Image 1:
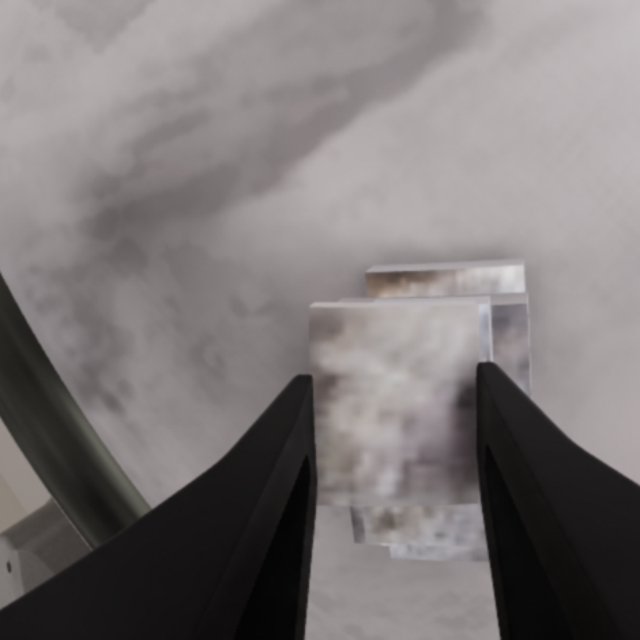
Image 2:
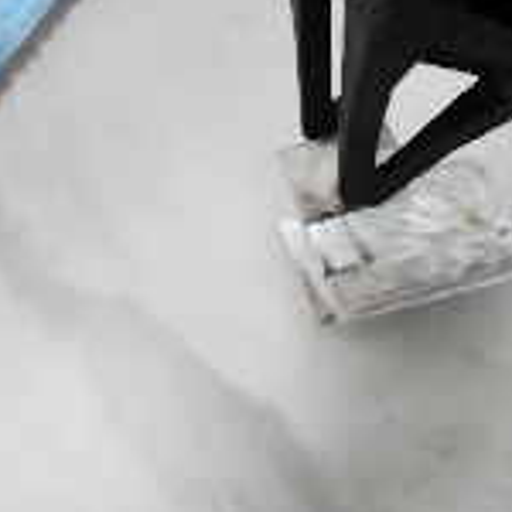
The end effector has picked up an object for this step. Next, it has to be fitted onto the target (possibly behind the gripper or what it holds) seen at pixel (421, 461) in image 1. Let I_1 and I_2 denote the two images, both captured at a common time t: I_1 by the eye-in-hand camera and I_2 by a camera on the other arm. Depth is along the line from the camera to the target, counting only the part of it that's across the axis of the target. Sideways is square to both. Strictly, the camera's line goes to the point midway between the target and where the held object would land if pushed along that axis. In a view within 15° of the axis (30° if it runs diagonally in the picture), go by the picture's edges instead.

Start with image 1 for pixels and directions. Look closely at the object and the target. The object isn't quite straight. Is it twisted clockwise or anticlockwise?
clockwise

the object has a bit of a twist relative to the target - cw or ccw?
cw

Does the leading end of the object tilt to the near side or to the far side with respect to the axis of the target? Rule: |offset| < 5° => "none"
far side

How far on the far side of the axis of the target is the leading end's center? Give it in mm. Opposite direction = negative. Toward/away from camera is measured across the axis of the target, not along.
-26.2

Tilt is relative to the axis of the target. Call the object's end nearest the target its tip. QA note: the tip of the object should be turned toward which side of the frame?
Right

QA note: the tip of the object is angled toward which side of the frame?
Left

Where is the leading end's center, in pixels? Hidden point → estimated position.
[395, 399]

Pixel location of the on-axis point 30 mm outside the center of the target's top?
[393, 528]

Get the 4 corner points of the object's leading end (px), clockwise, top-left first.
[314, 302], [473, 300], [473, 486], [319, 488]

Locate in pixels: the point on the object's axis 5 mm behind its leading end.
[395, 406]

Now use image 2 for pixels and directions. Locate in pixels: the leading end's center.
[347, 180]

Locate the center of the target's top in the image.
[416, 210]

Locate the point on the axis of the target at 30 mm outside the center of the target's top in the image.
[429, 159]

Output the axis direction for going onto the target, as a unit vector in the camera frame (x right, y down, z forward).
[0.02, 0.32, 0.95]

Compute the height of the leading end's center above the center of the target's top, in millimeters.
26.4 mm

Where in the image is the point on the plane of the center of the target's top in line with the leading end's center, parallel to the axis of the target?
[341, 224]

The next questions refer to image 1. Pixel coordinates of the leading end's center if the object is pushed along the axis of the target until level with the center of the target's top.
[420, 355]
